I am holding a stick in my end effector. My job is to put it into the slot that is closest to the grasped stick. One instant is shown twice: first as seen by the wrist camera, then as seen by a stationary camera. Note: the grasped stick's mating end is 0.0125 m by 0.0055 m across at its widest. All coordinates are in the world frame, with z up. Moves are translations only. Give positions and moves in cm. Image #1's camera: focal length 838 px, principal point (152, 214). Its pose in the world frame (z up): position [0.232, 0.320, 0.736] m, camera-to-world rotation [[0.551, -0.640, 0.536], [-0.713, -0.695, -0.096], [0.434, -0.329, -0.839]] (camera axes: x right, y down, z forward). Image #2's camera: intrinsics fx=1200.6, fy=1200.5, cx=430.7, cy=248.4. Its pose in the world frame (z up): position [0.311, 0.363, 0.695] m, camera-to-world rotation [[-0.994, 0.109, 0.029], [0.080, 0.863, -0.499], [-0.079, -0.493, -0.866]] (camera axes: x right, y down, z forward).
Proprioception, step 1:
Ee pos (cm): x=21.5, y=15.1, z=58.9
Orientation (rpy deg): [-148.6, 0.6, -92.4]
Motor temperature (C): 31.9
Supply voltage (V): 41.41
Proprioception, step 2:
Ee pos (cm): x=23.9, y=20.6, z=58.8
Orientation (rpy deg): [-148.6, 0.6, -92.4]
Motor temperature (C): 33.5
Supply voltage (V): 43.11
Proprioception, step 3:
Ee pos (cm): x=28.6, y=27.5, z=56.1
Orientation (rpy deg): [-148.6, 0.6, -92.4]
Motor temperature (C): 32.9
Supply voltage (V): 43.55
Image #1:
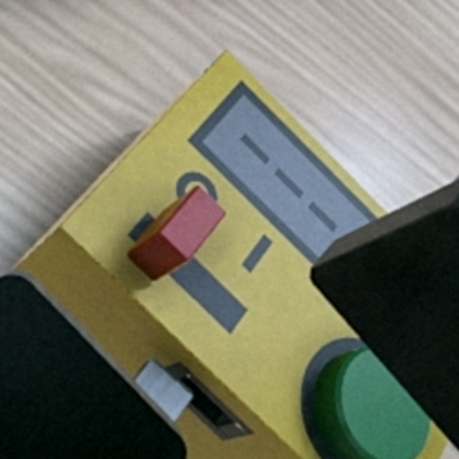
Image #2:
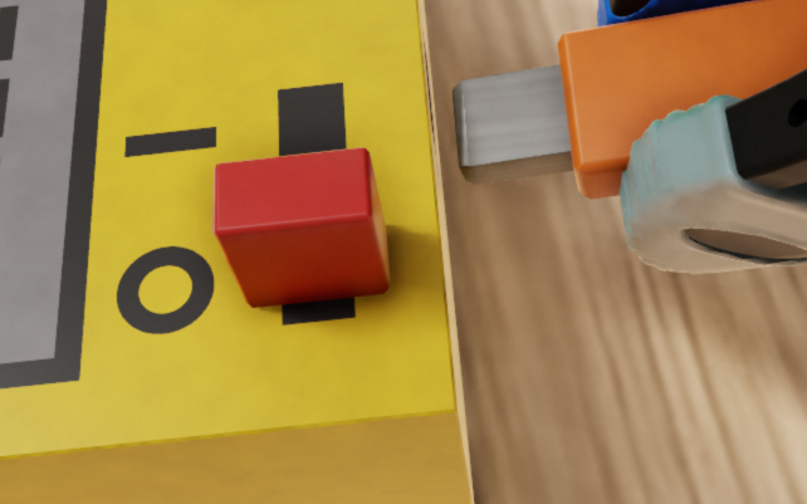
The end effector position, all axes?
x=28.6, y=27.5, z=56.1
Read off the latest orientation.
[-148.6, 0.6, -92.4]
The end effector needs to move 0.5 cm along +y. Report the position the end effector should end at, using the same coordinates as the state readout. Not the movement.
x=28.6, y=28.0, z=56.1
